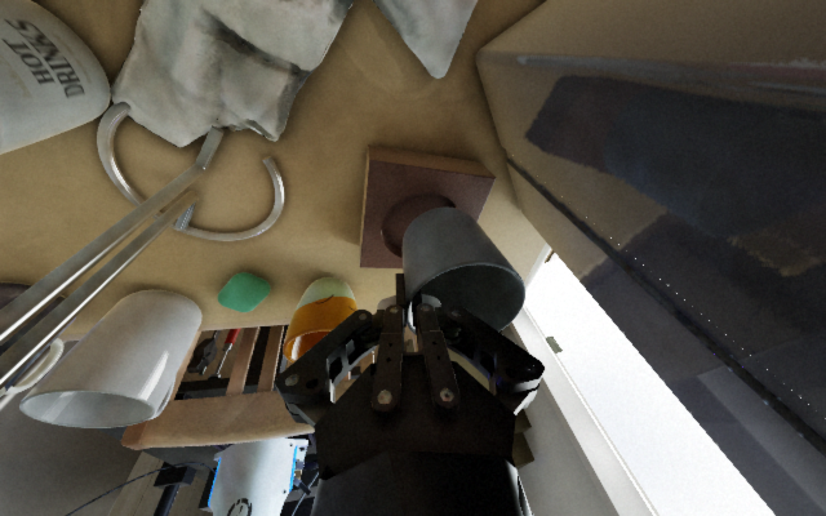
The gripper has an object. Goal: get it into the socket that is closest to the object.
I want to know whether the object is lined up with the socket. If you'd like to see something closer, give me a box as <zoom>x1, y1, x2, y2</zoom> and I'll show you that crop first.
<zoom>330, 160, 530, 360</zoom>
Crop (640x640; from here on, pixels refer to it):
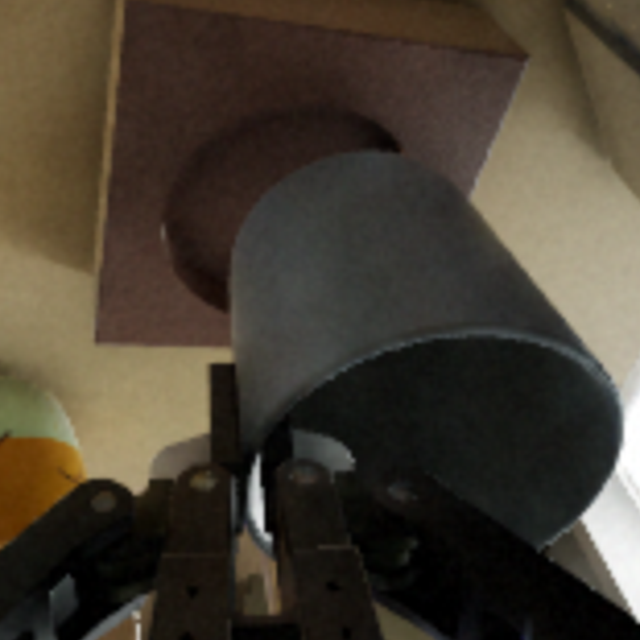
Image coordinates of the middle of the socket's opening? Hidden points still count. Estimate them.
(292, 223)
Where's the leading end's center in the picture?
(353, 263)
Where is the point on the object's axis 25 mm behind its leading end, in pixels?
(371, 310)
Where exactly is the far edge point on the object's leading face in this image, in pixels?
(384, 349)
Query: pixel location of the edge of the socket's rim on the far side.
(328, 310)
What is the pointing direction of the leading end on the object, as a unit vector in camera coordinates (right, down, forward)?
[-0.11, -0.60, 0.79]
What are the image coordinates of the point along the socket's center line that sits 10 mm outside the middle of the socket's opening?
(298, 240)
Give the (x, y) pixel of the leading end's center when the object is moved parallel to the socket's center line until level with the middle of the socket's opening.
(337, 224)
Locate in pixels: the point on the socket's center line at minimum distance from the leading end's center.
(306, 262)
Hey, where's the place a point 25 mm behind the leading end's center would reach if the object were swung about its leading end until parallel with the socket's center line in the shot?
(375, 315)
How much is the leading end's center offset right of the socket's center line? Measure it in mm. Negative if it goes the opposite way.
14
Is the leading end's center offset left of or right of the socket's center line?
right
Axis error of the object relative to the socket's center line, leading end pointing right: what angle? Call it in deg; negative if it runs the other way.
2
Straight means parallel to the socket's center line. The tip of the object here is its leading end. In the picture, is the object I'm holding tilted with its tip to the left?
No
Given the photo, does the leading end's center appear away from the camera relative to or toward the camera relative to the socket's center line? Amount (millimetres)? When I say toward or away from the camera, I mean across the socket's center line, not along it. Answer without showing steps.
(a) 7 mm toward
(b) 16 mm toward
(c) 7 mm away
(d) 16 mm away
c
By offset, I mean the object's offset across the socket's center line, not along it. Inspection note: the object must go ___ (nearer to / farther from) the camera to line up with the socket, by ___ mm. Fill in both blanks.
Nearer to, 7 mm
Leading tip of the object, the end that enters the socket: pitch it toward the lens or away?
Toward the lens
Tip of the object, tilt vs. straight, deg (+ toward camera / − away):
-5°
